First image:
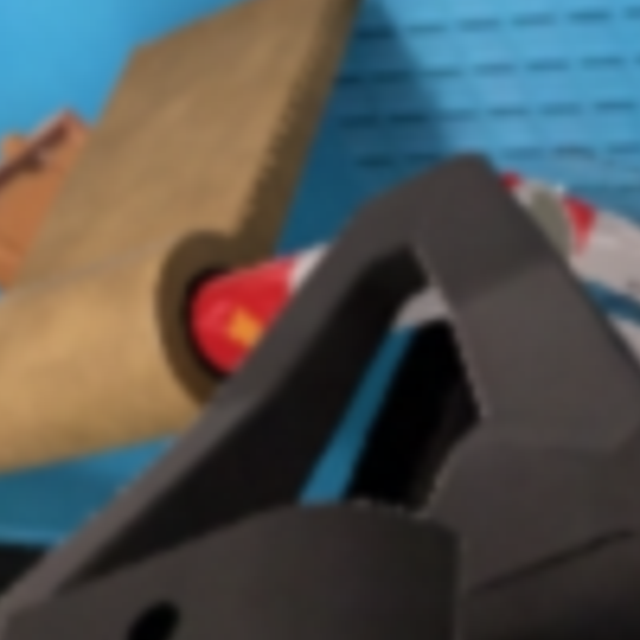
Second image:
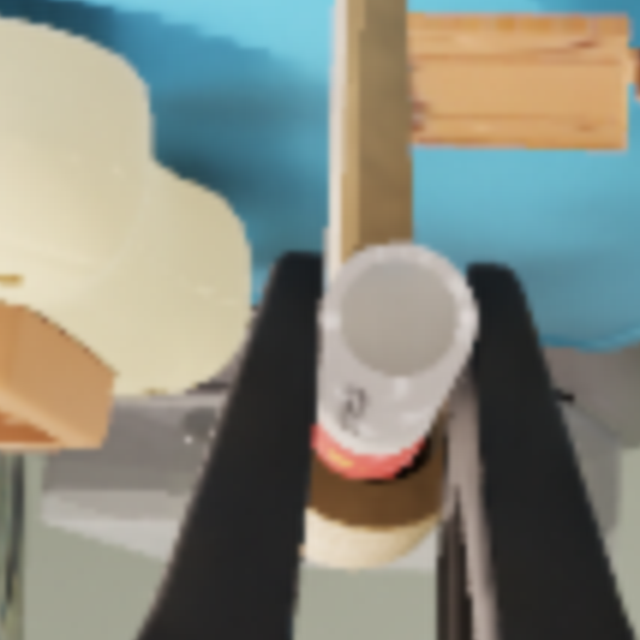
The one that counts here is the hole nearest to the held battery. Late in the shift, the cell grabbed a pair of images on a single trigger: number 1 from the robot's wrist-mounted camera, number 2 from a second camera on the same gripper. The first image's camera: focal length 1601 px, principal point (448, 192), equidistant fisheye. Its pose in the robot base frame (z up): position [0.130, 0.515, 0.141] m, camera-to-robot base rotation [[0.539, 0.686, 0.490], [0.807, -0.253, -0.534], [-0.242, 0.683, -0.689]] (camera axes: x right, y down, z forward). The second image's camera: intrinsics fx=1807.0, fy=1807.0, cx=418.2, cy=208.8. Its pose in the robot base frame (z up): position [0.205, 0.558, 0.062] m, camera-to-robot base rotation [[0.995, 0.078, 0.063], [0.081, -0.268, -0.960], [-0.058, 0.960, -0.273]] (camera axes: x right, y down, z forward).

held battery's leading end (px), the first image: (216, 328)
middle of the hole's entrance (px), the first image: (223, 324)
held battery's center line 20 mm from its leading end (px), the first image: (355, 288)
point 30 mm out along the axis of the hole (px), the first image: (440, 263)
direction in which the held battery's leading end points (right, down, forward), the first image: [-0.81, 0.26, 0.53]
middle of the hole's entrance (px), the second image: (377, 408)
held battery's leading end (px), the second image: (366, 423)
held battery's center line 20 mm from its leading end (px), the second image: (378, 382)
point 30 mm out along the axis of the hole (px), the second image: (401, 342)
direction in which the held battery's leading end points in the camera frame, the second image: [-0.08, 0.27, 0.96]
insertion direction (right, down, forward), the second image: [-0.08, 0.27, 0.96]
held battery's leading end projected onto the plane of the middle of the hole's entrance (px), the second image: (366, 423)
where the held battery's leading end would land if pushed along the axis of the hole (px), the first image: (214, 329)
